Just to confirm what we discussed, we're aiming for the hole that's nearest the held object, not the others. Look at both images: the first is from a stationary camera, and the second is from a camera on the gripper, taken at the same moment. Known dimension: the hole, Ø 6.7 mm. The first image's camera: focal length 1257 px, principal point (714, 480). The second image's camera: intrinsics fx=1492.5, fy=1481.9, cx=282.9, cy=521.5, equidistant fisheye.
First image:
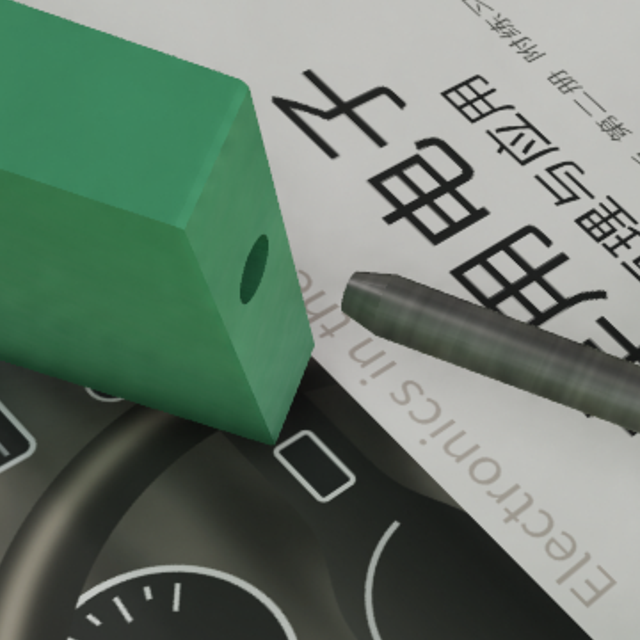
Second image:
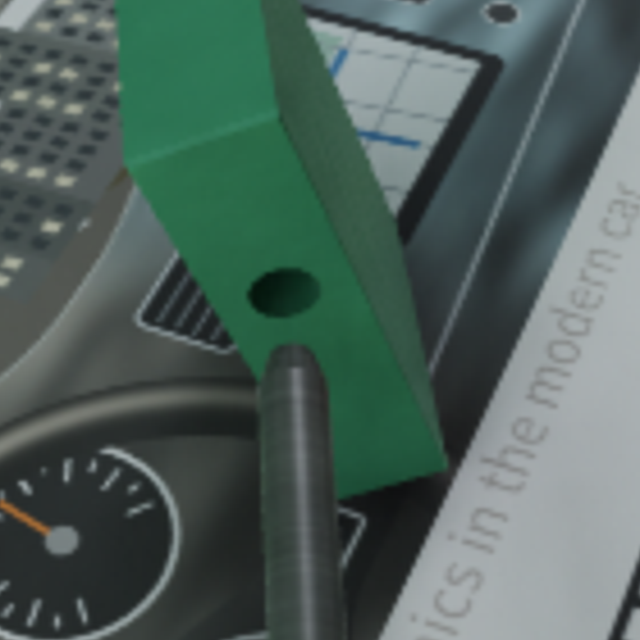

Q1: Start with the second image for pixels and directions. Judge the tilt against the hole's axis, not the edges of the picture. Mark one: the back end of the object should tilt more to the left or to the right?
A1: right

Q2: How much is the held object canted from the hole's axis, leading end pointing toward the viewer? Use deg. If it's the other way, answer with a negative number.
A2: -1

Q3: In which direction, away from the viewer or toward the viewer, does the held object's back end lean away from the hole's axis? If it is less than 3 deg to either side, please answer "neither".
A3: neither

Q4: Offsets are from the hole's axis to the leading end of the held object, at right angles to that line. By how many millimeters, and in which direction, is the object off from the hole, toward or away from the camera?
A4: 1.7 mm toward the camera

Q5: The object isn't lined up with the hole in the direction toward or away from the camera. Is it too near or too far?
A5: Too near
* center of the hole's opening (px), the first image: (254, 269)
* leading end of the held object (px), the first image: (350, 291)
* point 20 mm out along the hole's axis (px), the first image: (463, 337)
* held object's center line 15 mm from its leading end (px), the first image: (504, 348)
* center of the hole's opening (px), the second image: (284, 293)
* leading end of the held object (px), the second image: (291, 357)
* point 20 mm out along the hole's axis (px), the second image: (309, 470)
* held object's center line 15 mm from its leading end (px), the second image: (299, 498)
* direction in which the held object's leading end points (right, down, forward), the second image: [-0.04, -0.83, 0.56]
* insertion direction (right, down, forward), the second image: [-0.11, -0.83, 0.54]
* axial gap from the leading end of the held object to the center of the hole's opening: 9.1 mm
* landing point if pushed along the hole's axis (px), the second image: (280, 281)
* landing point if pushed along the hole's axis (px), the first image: (252, 259)

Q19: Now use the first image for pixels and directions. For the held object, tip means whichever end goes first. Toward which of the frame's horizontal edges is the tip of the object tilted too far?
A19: Toward the top edge

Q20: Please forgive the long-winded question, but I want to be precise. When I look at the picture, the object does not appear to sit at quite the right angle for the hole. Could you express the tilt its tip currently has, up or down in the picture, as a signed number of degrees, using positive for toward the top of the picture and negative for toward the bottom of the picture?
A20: +2°
